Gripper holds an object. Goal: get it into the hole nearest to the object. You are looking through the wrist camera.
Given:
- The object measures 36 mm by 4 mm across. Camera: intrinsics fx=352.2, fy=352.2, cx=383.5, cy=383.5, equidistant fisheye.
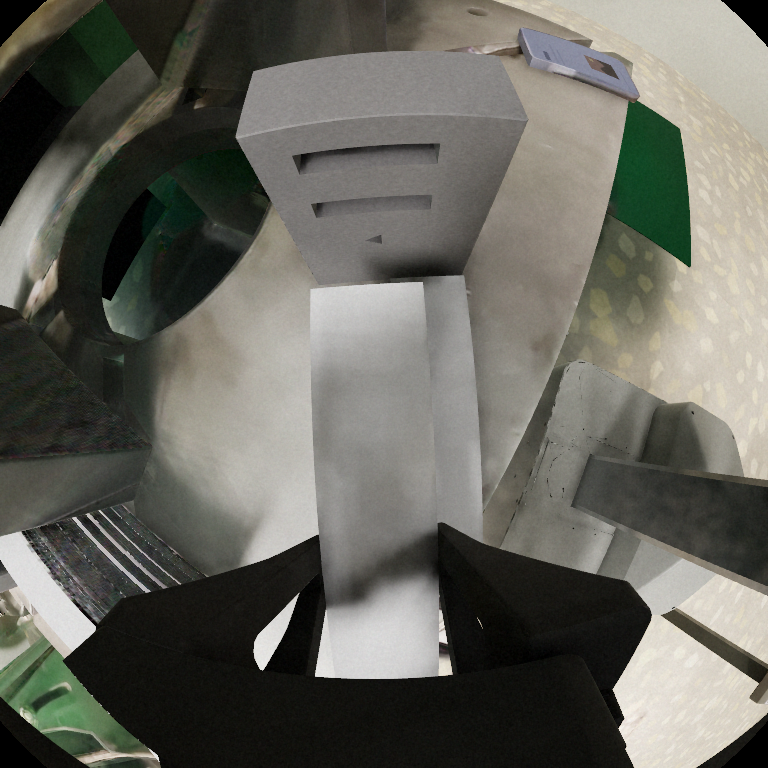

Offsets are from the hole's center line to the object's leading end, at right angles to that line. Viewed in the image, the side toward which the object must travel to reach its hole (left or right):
Right
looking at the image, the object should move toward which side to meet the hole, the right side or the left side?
the right side
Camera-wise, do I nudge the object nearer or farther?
nearer
